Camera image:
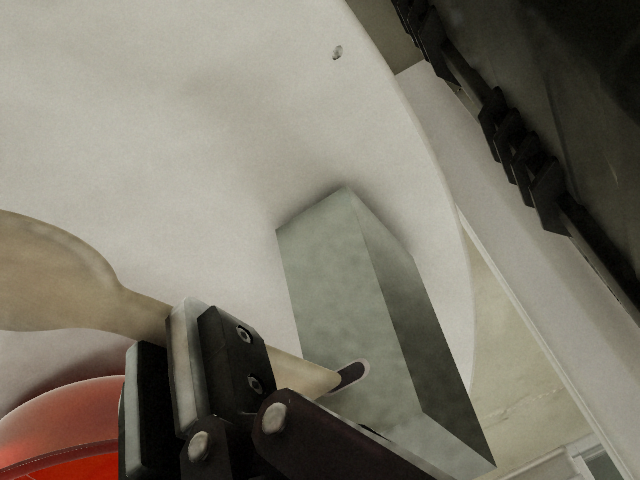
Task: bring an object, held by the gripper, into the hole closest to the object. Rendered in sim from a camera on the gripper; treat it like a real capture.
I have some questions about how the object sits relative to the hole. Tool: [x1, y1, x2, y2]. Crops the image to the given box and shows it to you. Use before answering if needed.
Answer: [270, 310, 390, 430]
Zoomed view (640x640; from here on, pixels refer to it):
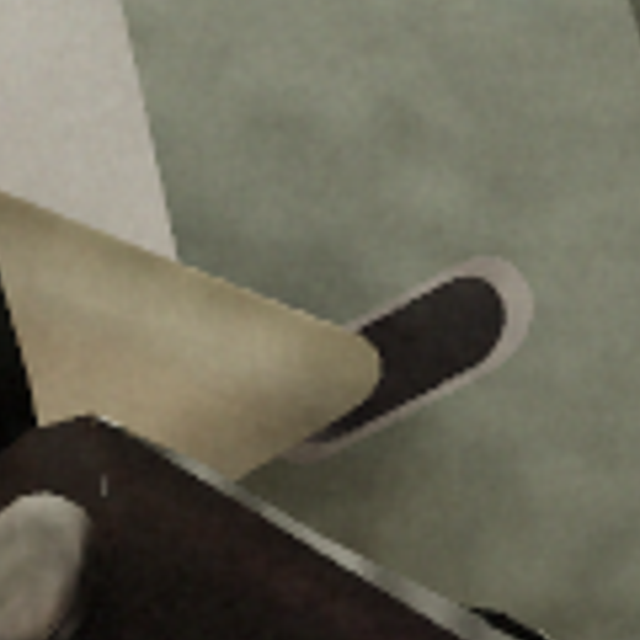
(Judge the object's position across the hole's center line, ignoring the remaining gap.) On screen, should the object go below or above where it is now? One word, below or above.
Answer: above
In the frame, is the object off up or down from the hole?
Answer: down
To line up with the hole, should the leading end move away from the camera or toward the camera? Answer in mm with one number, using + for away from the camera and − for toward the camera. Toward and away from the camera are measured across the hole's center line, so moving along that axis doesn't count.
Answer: -3
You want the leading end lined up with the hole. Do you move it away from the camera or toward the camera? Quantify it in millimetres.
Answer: Toward, 3 mm
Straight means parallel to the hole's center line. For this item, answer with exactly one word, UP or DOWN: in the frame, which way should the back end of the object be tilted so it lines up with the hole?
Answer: UP
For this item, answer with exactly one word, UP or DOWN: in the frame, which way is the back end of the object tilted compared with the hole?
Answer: DOWN
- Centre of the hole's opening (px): (393, 359)
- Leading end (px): (292, 415)
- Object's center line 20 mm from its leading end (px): (72, 335)
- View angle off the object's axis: 38.7 degrees
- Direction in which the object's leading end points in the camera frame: [0.59, 0.37, 0.71]
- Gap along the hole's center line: 1 mm
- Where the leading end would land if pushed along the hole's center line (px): (303, 421)
